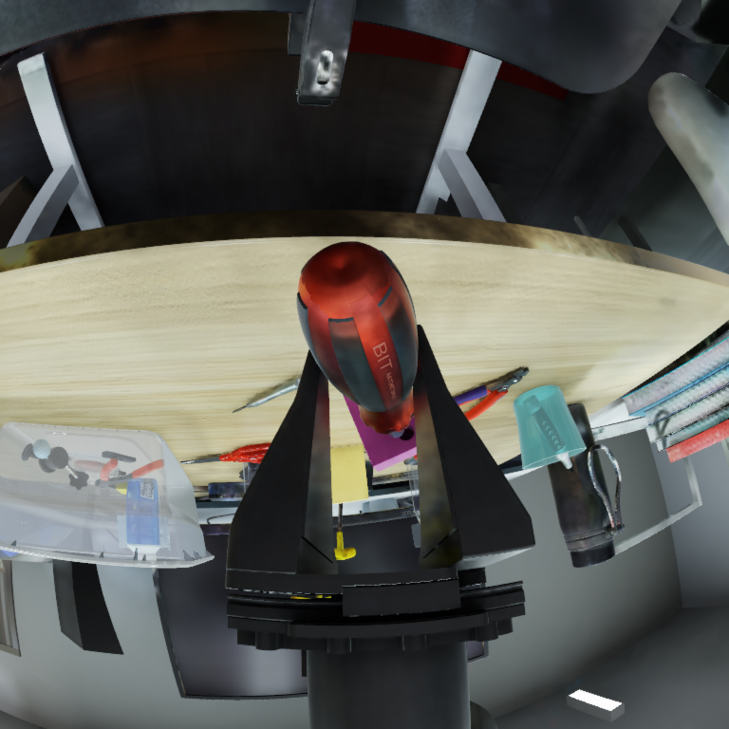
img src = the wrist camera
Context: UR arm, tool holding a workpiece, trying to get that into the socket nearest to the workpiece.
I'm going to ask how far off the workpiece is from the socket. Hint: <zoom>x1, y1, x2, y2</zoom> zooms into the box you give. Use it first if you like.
<zoom>350, 390, 450, 490</zoom>
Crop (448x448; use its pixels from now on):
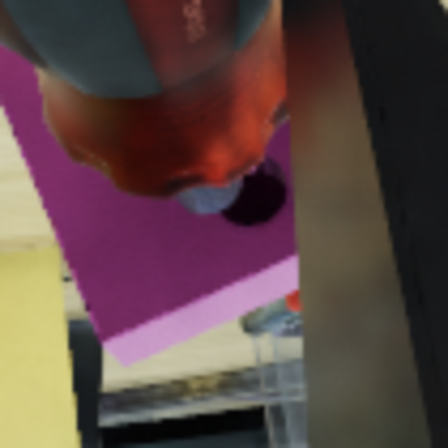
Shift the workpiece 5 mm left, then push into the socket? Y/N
No. That move goes the wrong way. Swing the workpiece's back end 2.6° to the far side, pivoting on its leading end. Shift the workpiece 5 mm right. Then slide it straight in.
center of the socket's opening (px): [249, 188]
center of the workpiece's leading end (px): [205, 178]
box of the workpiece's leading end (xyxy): [168, 142, 242, 215]
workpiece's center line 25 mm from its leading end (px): [190, 133]
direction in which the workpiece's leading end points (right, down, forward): [0.15, 0.39, 0.91]
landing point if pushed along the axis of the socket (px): [216, 203]
